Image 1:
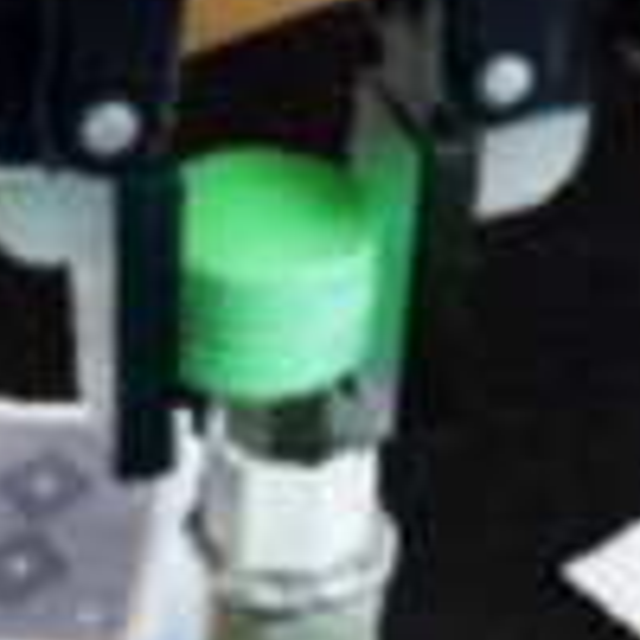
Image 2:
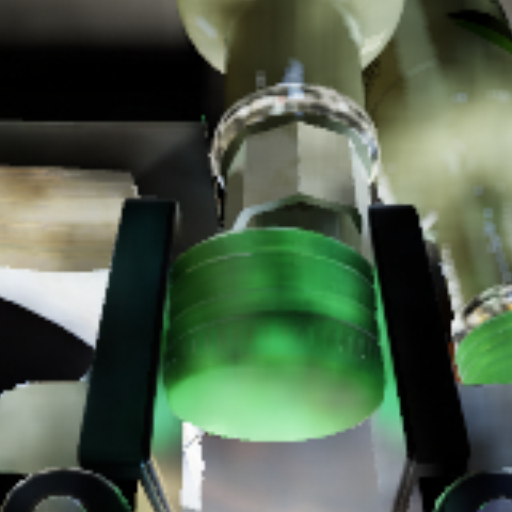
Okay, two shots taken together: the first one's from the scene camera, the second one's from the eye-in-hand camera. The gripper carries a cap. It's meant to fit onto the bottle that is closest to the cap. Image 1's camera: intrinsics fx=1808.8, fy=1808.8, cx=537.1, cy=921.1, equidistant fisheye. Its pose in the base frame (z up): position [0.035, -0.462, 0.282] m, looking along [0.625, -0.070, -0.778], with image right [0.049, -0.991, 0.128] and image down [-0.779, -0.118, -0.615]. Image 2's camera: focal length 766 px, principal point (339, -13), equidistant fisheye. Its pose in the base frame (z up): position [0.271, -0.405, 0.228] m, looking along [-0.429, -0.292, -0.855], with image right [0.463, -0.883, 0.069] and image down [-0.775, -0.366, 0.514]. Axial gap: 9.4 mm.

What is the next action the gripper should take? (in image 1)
Tilt the cap's tail end 5° farther from the camera, pivoting on its leading end. Move the cap 5.0 mm right and 3.3 mm closer to the camera. Then slide it straight on.
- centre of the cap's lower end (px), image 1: (252, 334)
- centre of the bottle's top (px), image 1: (293, 421)
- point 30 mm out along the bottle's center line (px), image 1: (307, 188)
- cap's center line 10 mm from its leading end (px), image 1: (257, 261)
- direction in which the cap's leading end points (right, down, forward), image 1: [-0.16, 0.54, 0.82]
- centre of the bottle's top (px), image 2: (300, 245)
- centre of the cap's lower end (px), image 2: (271, 279)
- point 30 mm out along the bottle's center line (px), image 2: (310, 445)
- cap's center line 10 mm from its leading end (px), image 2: (272, 351)
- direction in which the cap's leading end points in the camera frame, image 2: [-0.06, -0.59, 0.81]
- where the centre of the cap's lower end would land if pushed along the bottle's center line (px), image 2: (271, 223)
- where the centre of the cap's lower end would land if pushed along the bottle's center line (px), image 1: (249, 403)
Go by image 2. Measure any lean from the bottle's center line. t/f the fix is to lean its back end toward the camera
true
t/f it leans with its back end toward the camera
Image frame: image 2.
false
